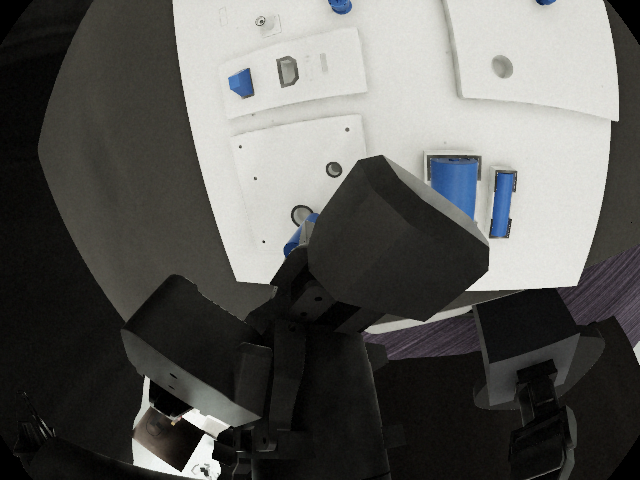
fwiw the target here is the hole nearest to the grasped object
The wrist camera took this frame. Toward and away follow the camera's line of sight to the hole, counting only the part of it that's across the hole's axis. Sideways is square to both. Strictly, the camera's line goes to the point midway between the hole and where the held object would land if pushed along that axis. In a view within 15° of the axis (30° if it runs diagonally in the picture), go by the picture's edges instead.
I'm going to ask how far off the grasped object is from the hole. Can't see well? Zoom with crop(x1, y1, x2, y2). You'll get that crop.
crop(270, 170, 370, 270)
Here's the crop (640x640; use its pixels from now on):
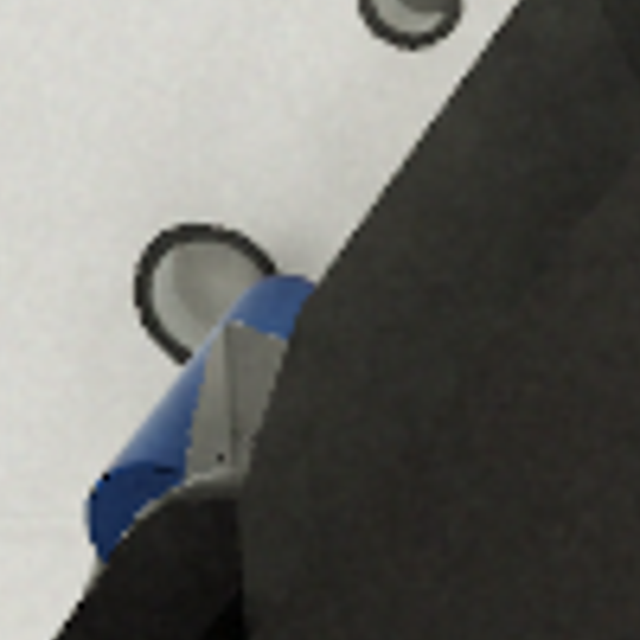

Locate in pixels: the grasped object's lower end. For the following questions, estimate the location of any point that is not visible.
(292,331)

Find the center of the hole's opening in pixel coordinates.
(212,302)

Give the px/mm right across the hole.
7.6

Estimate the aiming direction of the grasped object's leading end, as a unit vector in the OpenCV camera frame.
[0.27, -0.47, 0.84]

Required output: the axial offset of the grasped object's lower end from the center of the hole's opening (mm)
3.0 mm

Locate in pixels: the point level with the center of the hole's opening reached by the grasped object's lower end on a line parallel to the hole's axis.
(298,321)

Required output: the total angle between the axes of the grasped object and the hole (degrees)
0 deg
